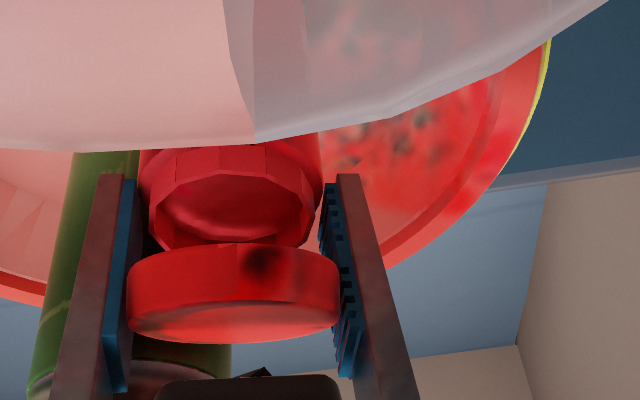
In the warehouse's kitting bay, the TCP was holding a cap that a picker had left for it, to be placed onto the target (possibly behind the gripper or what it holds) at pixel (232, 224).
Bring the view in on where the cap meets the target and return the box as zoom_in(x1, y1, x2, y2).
zoom_in(40, 50, 390, 400)
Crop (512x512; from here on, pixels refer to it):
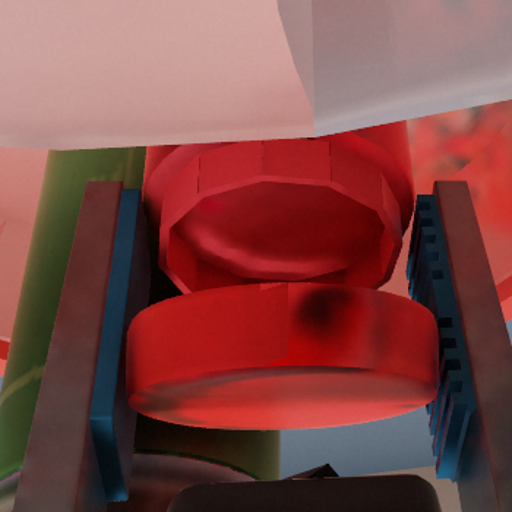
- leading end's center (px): (285,327)
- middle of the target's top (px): (281,255)
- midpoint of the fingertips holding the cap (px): (281,230)
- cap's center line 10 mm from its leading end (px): (285,391)
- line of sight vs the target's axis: 53.5°
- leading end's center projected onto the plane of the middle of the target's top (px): (285,241)
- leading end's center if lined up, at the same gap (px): (281,340)
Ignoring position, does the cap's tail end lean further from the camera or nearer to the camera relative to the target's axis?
further
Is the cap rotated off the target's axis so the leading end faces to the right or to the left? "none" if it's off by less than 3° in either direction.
none
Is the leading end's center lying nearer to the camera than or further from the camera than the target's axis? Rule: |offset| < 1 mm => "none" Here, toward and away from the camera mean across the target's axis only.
nearer
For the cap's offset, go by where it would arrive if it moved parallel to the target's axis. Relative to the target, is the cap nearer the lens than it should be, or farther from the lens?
Nearer
